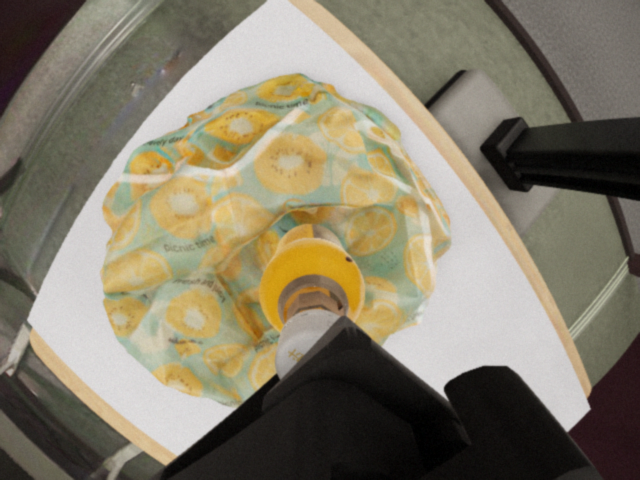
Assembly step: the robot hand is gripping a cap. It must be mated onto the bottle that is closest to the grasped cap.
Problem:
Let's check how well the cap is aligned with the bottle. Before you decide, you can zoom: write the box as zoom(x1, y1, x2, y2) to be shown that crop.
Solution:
zoom(280, 280, 400, 400)
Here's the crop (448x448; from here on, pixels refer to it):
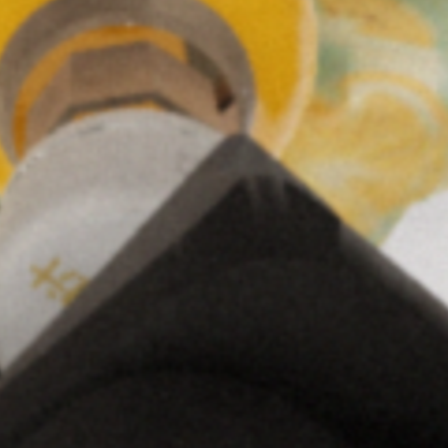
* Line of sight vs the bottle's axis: 29°
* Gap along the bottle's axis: 11 mm
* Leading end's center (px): (137, 234)
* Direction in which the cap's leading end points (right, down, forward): [0.02, -0.18, 0.98]
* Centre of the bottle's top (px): (130, 187)
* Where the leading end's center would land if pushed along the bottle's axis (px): (134, 189)
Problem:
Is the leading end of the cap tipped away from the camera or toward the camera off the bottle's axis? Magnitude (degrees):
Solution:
Away, 2°
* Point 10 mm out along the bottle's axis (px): (133, 230)
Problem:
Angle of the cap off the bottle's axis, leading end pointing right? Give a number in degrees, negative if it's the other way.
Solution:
4
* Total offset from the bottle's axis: 1 mm
